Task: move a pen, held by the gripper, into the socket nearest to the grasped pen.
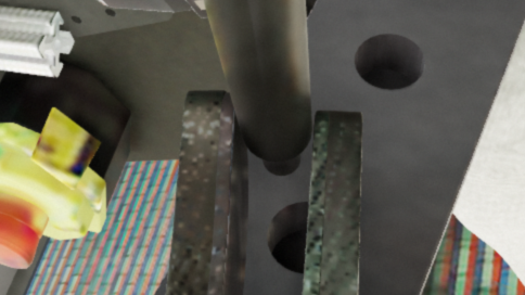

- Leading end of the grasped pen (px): [281, 157]
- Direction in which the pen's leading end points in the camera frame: [0.11, 0.36, 0.93]
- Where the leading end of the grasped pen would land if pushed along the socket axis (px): [286, 227]

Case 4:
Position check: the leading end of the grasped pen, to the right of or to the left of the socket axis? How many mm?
3.6 mm left

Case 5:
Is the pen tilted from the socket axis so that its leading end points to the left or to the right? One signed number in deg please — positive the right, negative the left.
2

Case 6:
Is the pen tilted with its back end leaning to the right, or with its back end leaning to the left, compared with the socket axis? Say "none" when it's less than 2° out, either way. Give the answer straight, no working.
none

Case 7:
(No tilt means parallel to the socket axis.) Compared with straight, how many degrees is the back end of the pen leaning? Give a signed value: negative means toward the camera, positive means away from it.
-10°

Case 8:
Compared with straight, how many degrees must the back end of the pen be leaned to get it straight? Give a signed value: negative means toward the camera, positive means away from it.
+10°

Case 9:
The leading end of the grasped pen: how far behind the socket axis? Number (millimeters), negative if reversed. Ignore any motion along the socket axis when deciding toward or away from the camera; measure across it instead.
2.0

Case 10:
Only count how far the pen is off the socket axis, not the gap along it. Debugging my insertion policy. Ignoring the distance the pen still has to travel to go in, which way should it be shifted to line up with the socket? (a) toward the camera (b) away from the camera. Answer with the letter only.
a
